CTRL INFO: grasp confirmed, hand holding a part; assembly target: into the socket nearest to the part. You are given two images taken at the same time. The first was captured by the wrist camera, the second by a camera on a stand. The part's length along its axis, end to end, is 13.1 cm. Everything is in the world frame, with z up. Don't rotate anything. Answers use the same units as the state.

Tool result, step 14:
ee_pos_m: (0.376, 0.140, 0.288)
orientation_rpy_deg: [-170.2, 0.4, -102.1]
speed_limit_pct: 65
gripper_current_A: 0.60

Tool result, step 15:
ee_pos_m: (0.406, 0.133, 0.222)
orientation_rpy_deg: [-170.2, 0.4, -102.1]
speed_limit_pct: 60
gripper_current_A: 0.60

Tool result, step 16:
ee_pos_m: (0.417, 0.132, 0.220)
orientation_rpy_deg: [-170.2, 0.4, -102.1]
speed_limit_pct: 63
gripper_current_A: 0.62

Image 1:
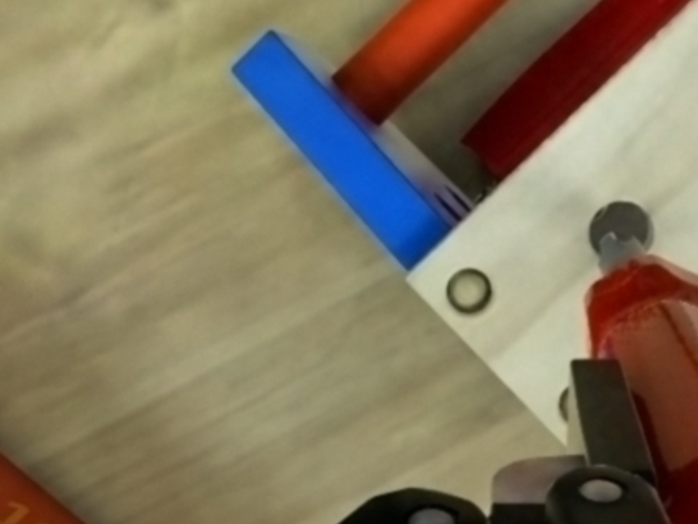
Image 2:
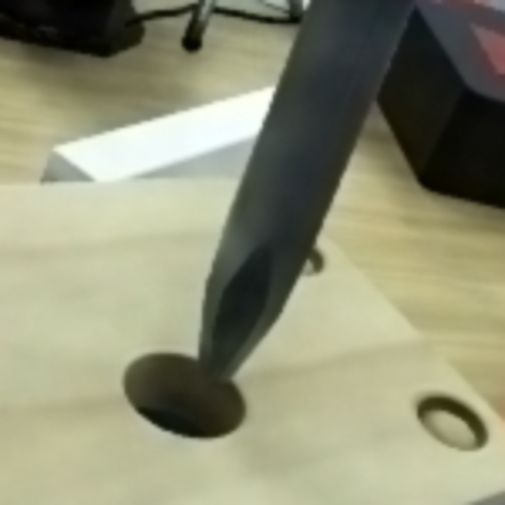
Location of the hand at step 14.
(0.376, 0.140, 0.288)
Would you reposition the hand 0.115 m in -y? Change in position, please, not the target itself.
(0.000, -0.115, 0.000)
